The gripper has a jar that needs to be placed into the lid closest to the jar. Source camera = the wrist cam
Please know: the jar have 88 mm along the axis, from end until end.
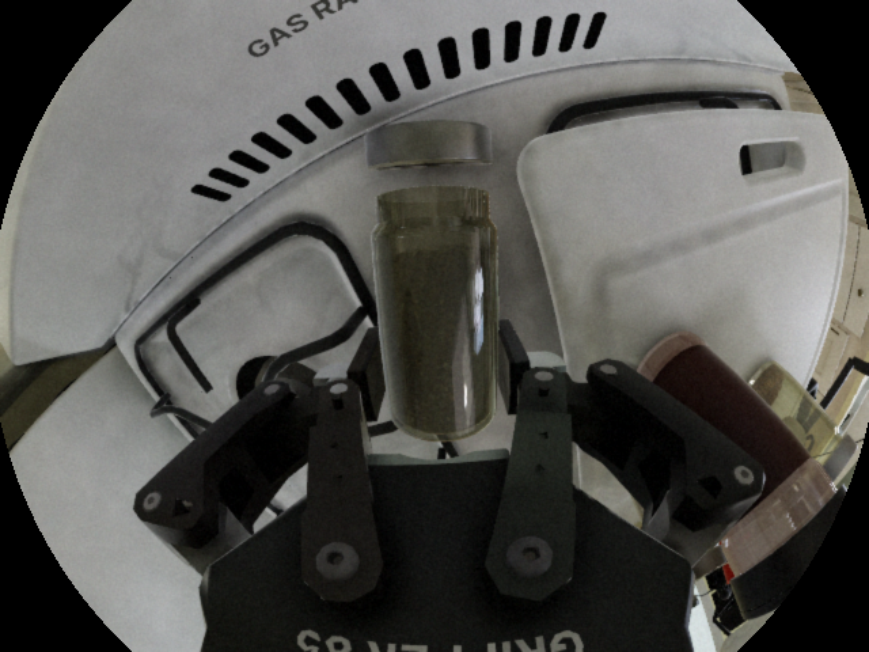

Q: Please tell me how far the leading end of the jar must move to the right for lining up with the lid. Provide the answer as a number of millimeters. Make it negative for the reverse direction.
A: 0

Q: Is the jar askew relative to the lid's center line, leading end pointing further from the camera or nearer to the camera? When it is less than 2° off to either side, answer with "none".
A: Further

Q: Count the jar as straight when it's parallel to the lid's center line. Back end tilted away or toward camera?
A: toward
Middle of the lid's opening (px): (429, 164)
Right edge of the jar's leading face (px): (487, 193)
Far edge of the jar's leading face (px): (432, 202)
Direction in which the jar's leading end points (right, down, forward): [-0.05, -0.96, -0.27]
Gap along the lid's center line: 11 mm
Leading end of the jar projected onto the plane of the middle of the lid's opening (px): (430, 164)
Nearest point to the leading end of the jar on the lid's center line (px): (430, 194)
